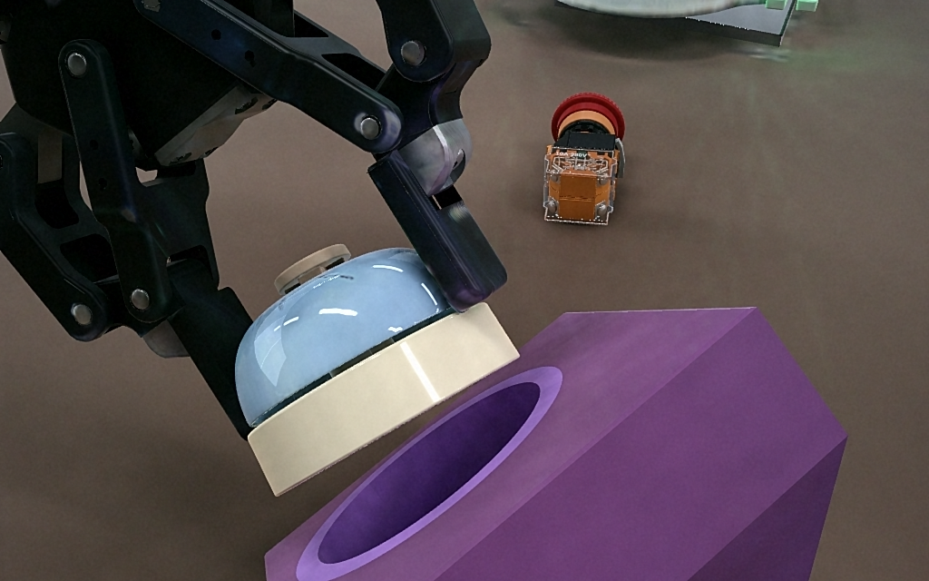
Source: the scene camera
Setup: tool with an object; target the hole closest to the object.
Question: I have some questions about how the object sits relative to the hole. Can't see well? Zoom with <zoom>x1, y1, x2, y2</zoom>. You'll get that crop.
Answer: <zoom>140, 51, 670, 581</zoom>
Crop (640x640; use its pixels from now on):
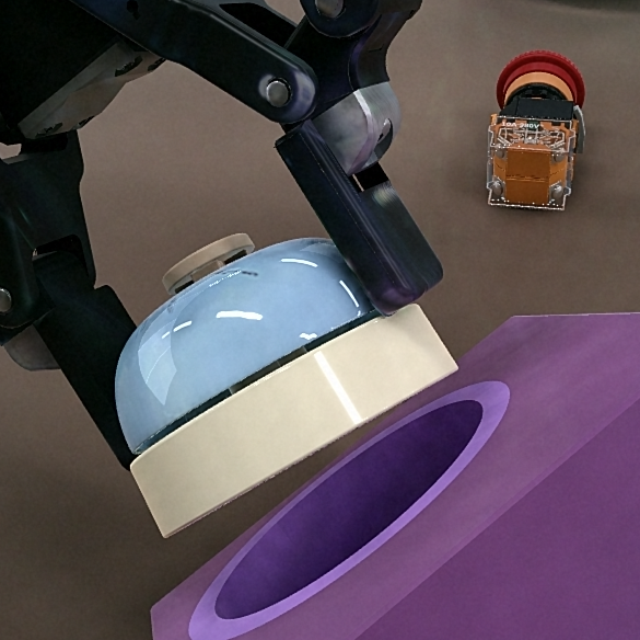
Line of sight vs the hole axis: 77°
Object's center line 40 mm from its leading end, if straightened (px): [191, 292]
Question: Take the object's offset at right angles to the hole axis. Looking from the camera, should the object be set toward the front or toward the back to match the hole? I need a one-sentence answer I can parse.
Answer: It should be set toward the back.
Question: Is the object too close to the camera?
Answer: Yes.
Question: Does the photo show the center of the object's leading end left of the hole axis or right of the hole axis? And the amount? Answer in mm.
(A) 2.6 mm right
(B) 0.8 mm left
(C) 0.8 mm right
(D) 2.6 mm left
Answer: C
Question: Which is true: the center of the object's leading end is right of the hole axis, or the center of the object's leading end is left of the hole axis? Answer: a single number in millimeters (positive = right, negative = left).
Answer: +0.8
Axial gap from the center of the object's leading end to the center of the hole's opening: 13.7 mm
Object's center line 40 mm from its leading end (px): [216, 279]
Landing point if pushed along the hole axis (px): [355, 506]
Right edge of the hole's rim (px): [476, 401]
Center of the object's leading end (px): [314, 452]
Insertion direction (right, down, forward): [0.59, 0.80, 0.11]
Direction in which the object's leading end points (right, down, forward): [0.50, 0.86, -0.09]
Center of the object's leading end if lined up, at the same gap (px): [308, 451]
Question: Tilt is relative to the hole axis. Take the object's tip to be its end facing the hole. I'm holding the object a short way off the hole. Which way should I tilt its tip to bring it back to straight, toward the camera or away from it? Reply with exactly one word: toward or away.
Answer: away
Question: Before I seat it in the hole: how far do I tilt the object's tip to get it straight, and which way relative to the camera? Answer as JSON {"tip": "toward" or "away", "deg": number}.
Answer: {"tip": "away", "deg": 10}
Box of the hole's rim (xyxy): [215, 400, 482, 618]
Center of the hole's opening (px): [348, 503]
